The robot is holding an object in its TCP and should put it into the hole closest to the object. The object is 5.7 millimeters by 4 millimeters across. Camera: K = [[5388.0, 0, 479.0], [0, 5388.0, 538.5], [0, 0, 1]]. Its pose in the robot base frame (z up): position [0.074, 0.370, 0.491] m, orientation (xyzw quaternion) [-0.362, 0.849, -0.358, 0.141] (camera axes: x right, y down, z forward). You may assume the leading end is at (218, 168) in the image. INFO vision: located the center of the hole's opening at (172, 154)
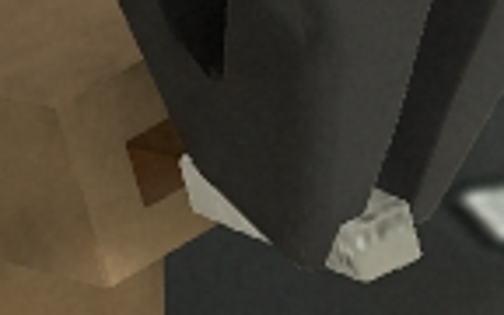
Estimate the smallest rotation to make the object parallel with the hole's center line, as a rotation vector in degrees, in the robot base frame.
[4, 1, 8]
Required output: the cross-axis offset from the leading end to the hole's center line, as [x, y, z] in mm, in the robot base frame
[0.1, 0.1, 0.3]
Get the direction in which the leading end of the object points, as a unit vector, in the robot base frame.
[0.91, -0.16, -0.37]
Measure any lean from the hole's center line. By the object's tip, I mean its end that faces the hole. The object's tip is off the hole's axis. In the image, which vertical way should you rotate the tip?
Down
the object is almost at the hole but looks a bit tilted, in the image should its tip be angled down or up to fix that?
its tip should be angled down.
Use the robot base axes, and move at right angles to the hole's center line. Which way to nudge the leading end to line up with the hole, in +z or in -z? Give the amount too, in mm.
0 mm
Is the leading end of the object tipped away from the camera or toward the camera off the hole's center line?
away
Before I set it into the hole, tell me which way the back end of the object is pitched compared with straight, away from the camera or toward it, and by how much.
Toward the camera by 6.6°
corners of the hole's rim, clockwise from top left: (124, 142), (199, 99), (219, 165), (144, 209)
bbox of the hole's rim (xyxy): [124, 99, 219, 209]
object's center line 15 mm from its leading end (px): (333, 220)
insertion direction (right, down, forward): [-0.65, -0.19, 0.74]
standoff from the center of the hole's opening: 5 mm
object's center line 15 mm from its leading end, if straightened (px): (361, 201)
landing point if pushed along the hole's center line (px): (174, 158)
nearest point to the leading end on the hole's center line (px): (216, 164)
